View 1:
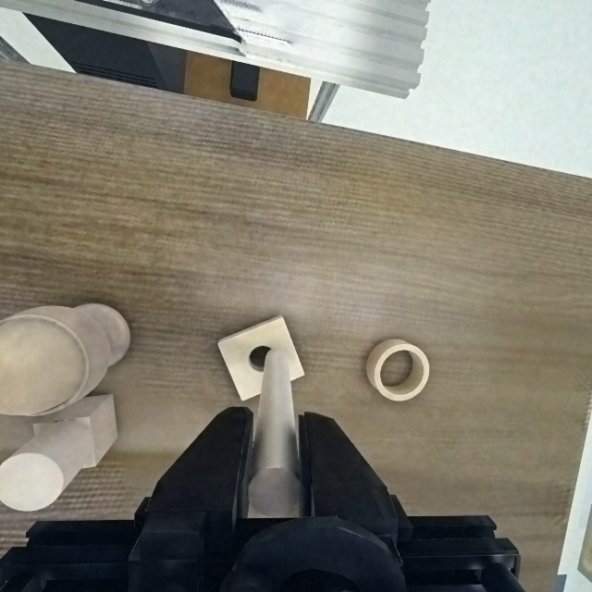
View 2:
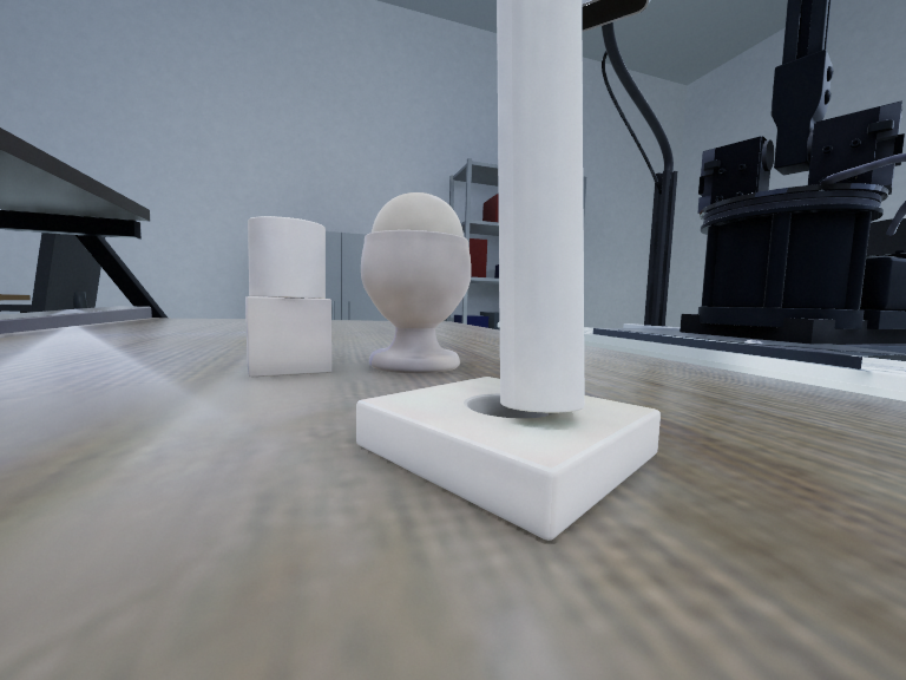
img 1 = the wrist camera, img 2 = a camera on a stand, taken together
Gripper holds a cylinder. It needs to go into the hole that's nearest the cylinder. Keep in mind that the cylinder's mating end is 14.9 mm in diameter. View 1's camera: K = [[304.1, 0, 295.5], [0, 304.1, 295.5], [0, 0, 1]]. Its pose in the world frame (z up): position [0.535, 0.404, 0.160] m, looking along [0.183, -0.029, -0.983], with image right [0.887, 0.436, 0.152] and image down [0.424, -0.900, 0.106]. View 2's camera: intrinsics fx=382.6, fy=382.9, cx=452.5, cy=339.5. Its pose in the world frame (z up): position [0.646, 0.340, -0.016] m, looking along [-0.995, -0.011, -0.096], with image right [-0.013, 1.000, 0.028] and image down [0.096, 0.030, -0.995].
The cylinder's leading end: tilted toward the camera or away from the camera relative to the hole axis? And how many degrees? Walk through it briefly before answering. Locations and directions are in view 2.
Leading end at (541, 404)
50 mm back along its center line: (543, 127)
If it were straight, that would be at (556, 115)
The difference has a component of 10.0 px away from the camera
At about 2.7 px/mm, that's 10.0 / 2.7 = 3.7 mm
Its rear end leans asin(3.7 / 50) = 4° that way, so its leading end points toward the camera
=> Toward, 4°
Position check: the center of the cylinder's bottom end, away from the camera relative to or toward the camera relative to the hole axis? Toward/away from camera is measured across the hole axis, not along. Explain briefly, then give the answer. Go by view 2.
View 2: leading end at (541, 404), hole at (509, 404)
View 1: leading end at (276, 358), hole at (262, 358)
Let g be the gap along the axis, d the offset away from view 2's camera, and s the offset to the right in view 2
s ≈ 6.0 mm
In view 2 it looks 0.4 mm out along the axis: 0.97 g + 0.25 d - 0.01 s = 0.4
In view 1 it looks 1.3 mm out along the axis: 0.31 g - 0.66 d - 0.69 s = 1.3
Solving: g = 2.3 mm, d = -7.2 mm
=> Toward
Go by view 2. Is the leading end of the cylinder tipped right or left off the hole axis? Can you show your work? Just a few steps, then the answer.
Leading end at (541, 404)
50 mm back along its center line: (543, 127)
If it were straight, that would be at (556, 115)
The difference has a component of 11.5 px left
At about 5.91 px/mm, that's 11.5 / 5.91 = 1.9 mm
Its rear end leans asin(1.9 / 50) = 2° that way, so its leading end points right
=> Right
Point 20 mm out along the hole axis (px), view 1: (263, 369)
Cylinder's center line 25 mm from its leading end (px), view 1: (277, 371)
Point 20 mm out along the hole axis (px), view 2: (513, 306)
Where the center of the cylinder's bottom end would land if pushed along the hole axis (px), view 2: (540, 417)
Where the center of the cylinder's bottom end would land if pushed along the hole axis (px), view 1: (276, 357)
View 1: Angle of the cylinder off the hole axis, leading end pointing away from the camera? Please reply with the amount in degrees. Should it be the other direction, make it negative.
+2
